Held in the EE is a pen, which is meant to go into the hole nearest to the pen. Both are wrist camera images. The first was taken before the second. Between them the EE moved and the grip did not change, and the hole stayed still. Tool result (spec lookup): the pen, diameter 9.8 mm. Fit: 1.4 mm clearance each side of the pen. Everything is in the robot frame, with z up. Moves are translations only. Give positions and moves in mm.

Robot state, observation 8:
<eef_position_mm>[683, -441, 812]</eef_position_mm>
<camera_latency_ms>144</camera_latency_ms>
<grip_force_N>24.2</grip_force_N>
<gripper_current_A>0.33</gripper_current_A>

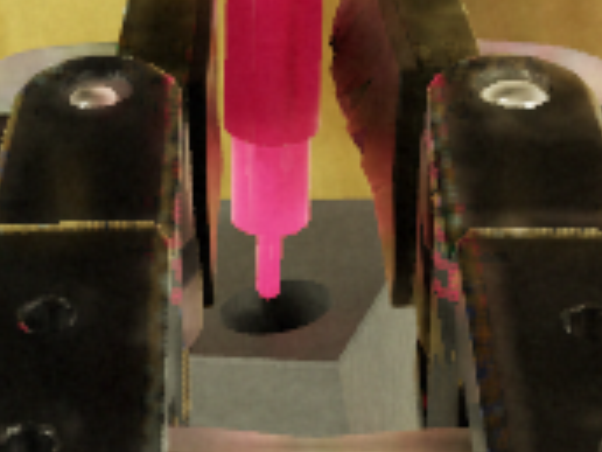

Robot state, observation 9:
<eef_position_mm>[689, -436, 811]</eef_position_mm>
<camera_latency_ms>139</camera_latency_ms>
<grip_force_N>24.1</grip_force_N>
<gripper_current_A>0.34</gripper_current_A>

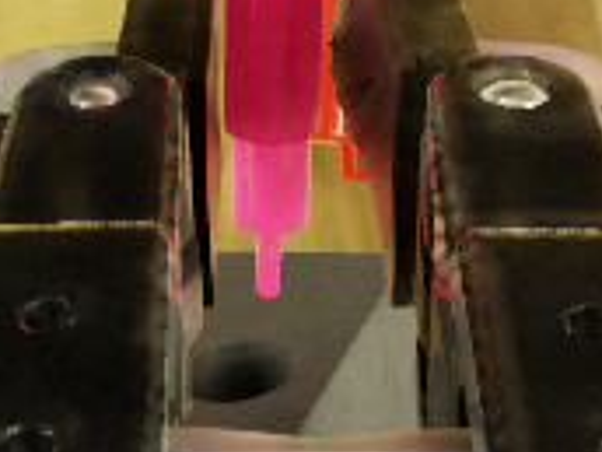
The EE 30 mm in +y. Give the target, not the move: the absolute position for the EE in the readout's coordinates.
[689, -406, 811]
